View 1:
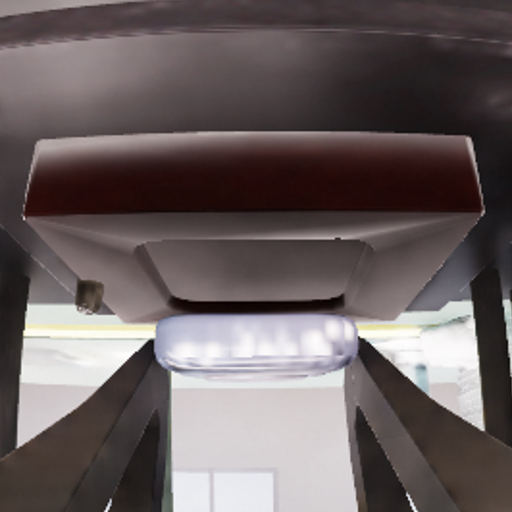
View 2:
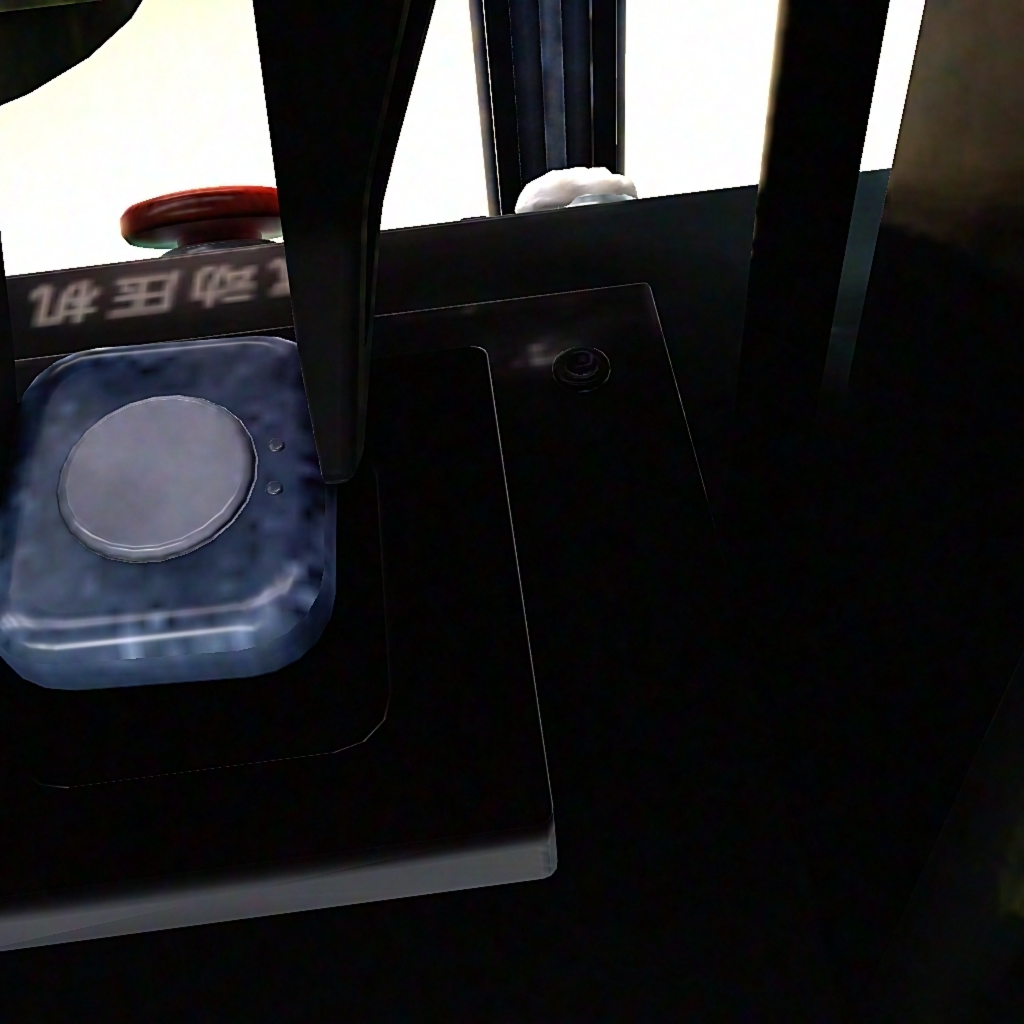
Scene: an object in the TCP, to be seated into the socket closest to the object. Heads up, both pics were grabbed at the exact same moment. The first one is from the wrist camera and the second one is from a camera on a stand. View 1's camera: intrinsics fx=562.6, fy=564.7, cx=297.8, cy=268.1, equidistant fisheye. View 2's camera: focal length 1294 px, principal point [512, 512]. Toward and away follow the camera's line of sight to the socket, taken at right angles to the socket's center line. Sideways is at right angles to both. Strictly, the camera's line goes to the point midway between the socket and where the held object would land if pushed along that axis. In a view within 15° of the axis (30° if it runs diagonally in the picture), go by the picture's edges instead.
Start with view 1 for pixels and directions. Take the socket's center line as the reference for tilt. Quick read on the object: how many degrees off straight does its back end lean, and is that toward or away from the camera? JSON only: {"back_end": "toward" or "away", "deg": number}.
{"back_end": "away", "deg": 6}
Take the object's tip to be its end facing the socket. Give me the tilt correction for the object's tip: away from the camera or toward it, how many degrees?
Away from the camera, 6°
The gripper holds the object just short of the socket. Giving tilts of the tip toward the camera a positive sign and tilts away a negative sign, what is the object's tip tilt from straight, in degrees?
+6°
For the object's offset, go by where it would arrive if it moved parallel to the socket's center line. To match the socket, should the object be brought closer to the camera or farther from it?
Farther
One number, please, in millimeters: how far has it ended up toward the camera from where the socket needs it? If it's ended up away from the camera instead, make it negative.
+2.3 mm
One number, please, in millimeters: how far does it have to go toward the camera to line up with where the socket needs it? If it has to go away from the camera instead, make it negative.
-2.3 mm
